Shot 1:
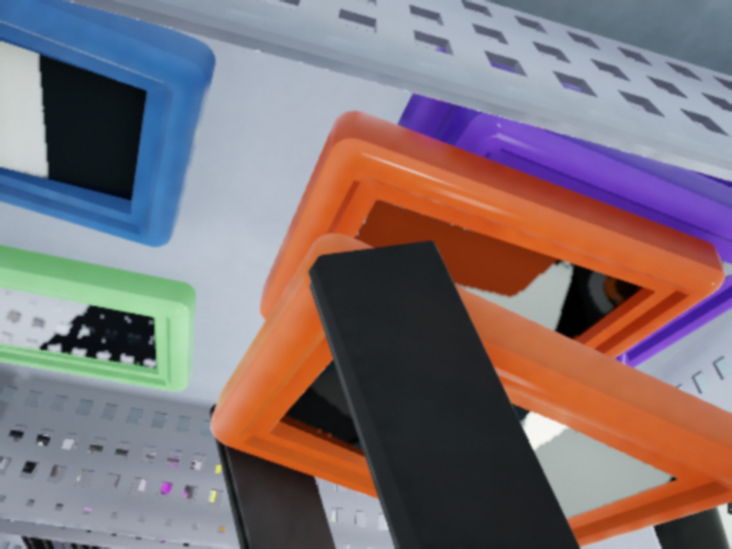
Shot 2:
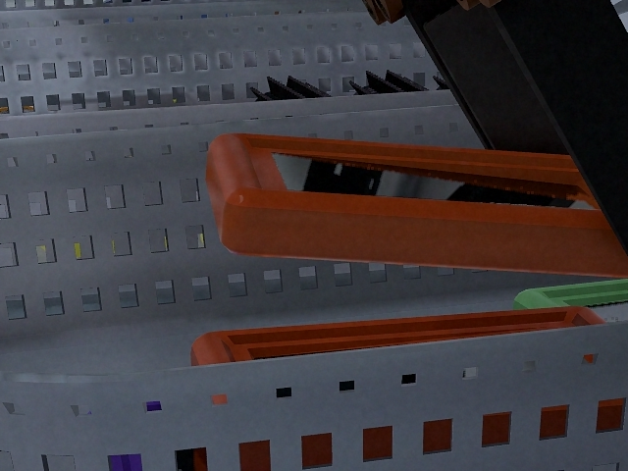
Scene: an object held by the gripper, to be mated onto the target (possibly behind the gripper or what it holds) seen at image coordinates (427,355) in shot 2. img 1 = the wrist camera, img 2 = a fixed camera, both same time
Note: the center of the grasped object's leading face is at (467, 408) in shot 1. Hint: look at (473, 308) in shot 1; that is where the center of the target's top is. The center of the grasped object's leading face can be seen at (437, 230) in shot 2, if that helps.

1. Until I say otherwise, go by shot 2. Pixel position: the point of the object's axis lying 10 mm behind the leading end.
(442, 188)
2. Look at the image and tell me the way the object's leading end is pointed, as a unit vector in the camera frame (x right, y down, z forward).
[-0.09, 0.97, 0.22]
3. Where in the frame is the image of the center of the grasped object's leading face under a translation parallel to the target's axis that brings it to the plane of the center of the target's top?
(438, 353)
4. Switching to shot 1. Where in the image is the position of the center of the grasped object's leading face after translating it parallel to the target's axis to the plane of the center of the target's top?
(462, 306)
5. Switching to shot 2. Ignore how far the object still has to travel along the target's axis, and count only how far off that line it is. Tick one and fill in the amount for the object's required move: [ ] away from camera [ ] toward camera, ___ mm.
Toward camera, 1.6 mm
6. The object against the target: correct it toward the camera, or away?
toward the camera
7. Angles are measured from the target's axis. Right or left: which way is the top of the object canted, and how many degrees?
Right, 6.3 degrees
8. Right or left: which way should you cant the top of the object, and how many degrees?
Left, 6.3 degrees
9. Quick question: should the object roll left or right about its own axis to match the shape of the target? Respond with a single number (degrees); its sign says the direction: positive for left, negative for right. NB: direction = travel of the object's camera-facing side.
-3.8
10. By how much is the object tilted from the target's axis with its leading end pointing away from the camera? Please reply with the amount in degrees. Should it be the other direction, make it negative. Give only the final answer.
-0.6
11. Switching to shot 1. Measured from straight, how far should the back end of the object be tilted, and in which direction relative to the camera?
4.0°, away from the camera
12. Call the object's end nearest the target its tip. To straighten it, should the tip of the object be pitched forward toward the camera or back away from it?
The tip should be pitched forward toward the camera.
